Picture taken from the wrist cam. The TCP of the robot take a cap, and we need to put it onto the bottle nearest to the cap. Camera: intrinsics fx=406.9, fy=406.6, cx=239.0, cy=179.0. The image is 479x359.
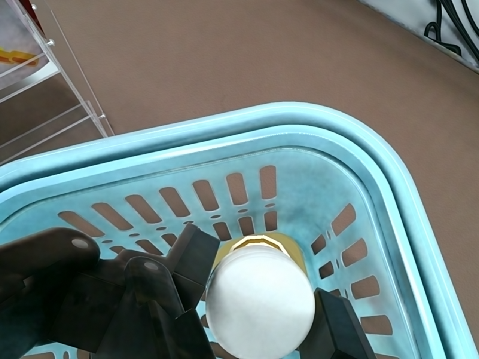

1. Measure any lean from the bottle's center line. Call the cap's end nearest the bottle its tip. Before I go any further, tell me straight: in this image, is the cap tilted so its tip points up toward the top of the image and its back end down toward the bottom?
Yes
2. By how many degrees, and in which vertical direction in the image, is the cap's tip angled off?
16.3° up
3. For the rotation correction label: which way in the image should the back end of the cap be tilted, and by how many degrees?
Left, 6.4°
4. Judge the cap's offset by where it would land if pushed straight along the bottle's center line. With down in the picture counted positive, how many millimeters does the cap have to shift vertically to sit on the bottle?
-13.8 mm
